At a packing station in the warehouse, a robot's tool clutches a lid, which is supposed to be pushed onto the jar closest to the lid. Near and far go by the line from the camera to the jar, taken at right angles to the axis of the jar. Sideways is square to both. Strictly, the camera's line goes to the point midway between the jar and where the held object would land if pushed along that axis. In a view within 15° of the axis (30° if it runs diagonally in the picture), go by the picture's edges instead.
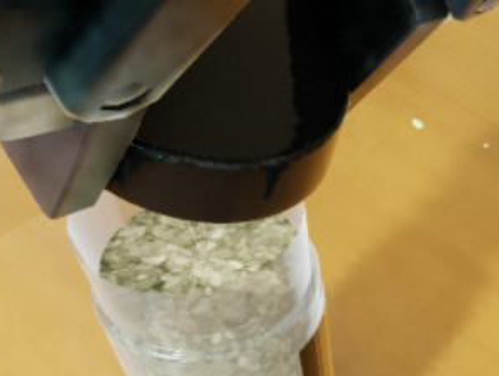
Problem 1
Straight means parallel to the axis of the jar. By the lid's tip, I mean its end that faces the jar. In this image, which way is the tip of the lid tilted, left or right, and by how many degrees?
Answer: Left, 14 degrees
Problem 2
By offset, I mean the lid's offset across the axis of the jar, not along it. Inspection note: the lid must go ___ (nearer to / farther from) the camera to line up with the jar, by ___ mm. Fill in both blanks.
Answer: Nearer to, 6 mm
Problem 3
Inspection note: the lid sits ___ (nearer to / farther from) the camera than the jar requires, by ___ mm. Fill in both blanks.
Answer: Farther from, 6 mm
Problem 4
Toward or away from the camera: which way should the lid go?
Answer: Toward the camera
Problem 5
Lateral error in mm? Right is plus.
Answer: 6 mm
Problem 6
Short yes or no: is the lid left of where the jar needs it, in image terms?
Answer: No
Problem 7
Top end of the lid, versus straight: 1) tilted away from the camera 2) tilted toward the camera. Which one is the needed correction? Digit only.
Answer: 1
